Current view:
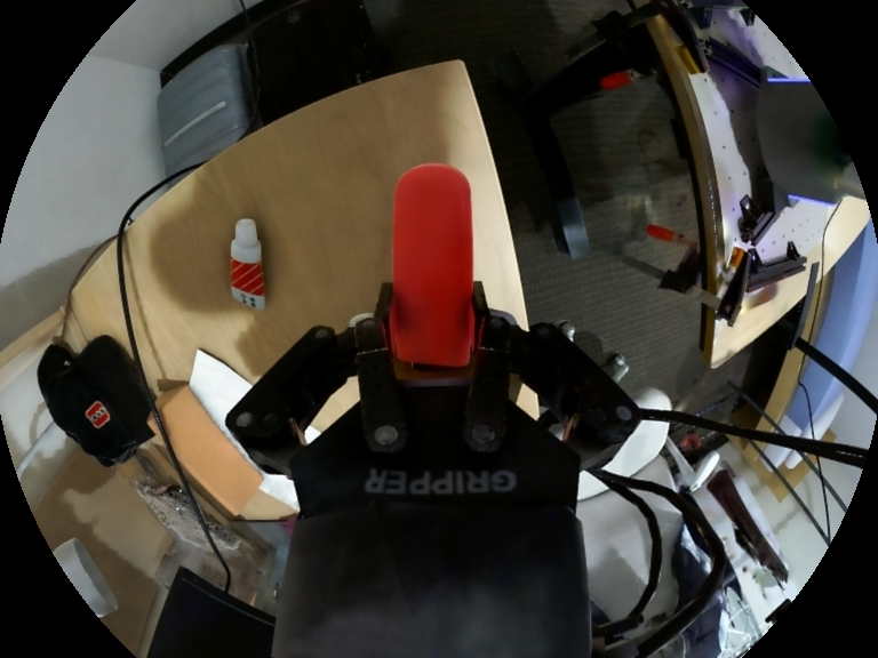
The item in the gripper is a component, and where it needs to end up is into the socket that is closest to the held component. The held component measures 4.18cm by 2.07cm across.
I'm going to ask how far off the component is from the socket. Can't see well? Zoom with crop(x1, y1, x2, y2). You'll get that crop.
crop(290, 130, 600, 440)
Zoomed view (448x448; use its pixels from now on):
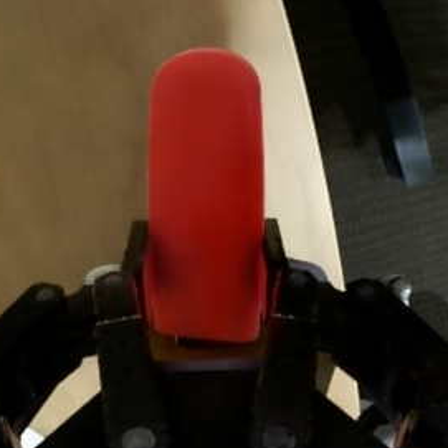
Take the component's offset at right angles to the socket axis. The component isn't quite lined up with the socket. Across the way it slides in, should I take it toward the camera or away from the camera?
away
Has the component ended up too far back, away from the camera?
No
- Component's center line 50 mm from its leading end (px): [207, 212]
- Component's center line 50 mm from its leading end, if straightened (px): [206, 216]
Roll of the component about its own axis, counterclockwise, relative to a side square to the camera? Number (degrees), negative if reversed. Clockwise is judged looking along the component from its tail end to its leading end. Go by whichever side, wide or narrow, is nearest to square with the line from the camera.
-8.9
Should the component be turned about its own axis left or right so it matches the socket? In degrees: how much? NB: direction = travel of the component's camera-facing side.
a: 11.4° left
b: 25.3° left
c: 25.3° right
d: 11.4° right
d
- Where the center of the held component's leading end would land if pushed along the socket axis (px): [208, 330]
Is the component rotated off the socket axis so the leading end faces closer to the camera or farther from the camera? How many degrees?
Closer, 3.5°
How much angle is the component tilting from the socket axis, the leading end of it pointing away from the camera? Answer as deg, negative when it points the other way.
-3.5
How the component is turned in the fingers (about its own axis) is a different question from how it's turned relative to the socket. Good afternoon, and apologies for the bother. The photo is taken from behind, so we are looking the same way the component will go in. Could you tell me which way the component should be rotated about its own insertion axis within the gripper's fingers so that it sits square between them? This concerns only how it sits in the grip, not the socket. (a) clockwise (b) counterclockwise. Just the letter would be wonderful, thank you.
b
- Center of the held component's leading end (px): [207, 321]
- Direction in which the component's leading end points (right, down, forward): [0.00, 0.80, 0.60]
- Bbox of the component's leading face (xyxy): [152, 301, 260, 344]
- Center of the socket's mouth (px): [228, 326]
